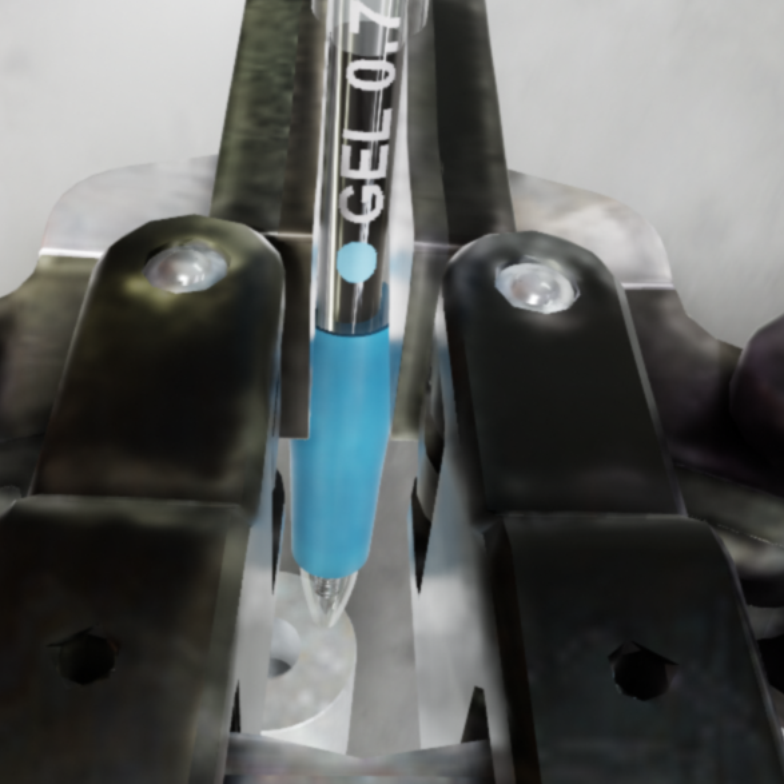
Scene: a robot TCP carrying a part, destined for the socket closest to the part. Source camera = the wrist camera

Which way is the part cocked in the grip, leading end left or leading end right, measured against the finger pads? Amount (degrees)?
0°
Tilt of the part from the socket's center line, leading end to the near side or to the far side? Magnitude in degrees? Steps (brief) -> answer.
Leading end at (325, 617)
50 mm back along its center line: (346, 334)
If it were straight, that would be at (339, 372)
The difference has a component of 40.5 px to the far side
At about 7.06 px/mm, that's 40.5 / 7.06 = 5.7 mm
Its tail end leans asin(5.7 / 50) = 7° that way, so its leading end points to the near side
Final answer: near side, 7°
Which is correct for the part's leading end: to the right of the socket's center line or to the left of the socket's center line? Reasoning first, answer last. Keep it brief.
Leading end at (325, 617), socket at (266, 646)
Gap along the axis ≈ 9.1 mm
Pushed straight in, it lands at (323, 649)
Its miss has a component of 57.2 px right
Scale that way ≈ 7.14 px/mm
Offset = 57.2 / 7.14 = 8.0 mm
Final answer: right
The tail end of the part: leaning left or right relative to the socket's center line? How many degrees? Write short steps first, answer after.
Leading end at (325, 617)
50 mm back along its center line: (346, 334)
If it were straight, that would be at (339, 372)
The difference has a component of 7.1 px right
At about 9.55 px/mm, that's 7.1 / 9.55 = 0.7 mm
Its tail end leans asin(0.7 / 50) = 1° that way, so its leading end points left
Final answer: right, 1°
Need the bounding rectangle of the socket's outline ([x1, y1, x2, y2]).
[232, 616, 300, 678]
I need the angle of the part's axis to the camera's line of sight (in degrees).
36°
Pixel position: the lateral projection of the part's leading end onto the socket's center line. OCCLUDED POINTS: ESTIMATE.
(265, 613)
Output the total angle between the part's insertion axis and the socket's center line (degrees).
7°
